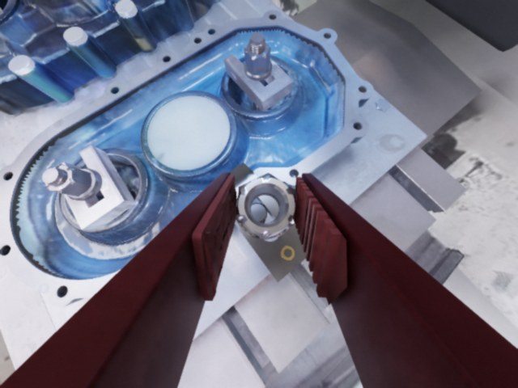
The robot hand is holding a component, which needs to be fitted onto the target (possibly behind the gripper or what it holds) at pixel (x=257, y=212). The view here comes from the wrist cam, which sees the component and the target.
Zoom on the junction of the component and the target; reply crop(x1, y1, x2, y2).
crop(220, 160, 320, 260)
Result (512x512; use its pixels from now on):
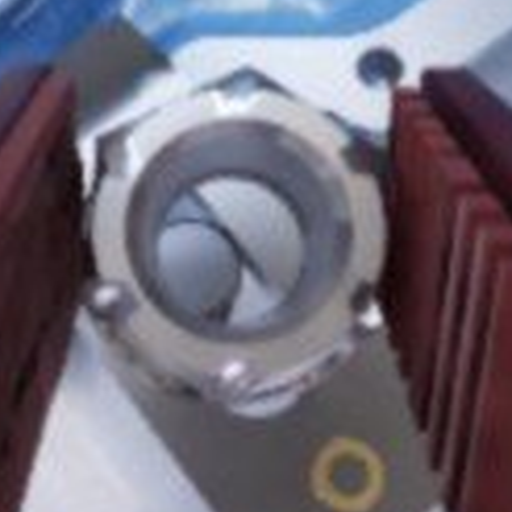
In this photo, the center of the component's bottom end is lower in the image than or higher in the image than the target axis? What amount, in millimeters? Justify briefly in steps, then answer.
Bottom at [229, 250], target at [190, 268]
Gap along the axis ≈ 26.7 mm
Pushed straight on, it lands at [225, 275]
Its miss has a component of 7.9 px down in the image
Scale that way ≈ 7.27 px/mm
Offset = 7.9 / 7.27 = 1.1 mm
Answer: lower, 1.1 mm
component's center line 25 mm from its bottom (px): [238, 228]
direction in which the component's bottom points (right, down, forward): [0.01, 0.16, 0.99]
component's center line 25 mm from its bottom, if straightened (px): [236, 208]
